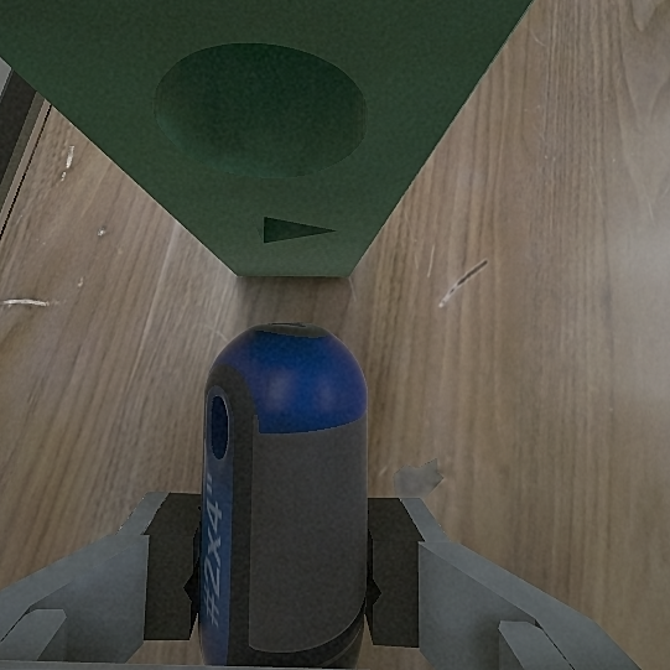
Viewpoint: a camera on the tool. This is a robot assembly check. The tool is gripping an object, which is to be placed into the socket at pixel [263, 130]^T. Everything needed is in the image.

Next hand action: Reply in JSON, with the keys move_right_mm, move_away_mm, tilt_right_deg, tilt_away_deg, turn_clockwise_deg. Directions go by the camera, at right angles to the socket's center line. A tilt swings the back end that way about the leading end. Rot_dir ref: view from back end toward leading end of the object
{"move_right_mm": -5.6, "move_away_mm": -22.0, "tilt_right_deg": 0, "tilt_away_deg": -7, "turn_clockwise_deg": 0}
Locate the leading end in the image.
(287, 323)
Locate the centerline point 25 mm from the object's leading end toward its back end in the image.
(285, 443)
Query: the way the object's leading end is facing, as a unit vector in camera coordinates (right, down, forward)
[0.02, -1.00, 0.07]
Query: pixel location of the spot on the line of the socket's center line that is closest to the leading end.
(256, 315)
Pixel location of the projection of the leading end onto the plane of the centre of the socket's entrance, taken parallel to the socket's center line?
(290, 188)
